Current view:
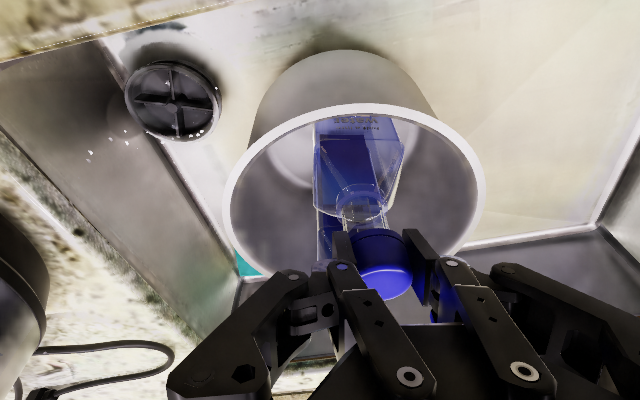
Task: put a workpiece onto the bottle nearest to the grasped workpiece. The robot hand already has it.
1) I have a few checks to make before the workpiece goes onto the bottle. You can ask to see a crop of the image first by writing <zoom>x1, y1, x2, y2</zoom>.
<zoom>300, 190, 420, 310</zoom>
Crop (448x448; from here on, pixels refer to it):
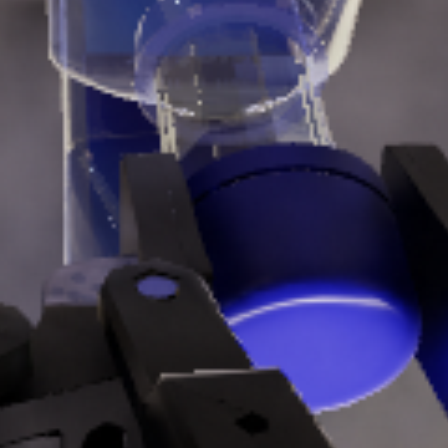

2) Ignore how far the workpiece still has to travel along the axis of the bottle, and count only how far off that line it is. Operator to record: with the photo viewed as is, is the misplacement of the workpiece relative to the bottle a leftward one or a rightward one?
Rightward

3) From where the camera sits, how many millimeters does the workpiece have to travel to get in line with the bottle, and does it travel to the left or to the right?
3 mm, to the left

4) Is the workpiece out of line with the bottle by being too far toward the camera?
Yes

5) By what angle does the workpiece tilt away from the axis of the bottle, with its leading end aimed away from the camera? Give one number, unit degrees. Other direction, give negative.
-1

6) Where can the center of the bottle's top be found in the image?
(247, 174)

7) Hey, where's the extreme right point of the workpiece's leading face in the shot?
(390, 200)

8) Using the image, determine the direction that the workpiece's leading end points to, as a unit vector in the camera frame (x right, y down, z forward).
[-0.04, -0.67, 0.74]

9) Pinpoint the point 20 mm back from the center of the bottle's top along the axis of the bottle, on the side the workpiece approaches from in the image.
(266, 281)

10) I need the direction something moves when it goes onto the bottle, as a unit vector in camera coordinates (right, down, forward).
[-0.03, -0.66, 0.75]

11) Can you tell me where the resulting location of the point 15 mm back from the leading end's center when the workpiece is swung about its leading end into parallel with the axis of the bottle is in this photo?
(293, 308)

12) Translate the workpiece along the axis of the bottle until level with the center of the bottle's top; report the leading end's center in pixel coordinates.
(261, 143)

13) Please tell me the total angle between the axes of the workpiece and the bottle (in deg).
1
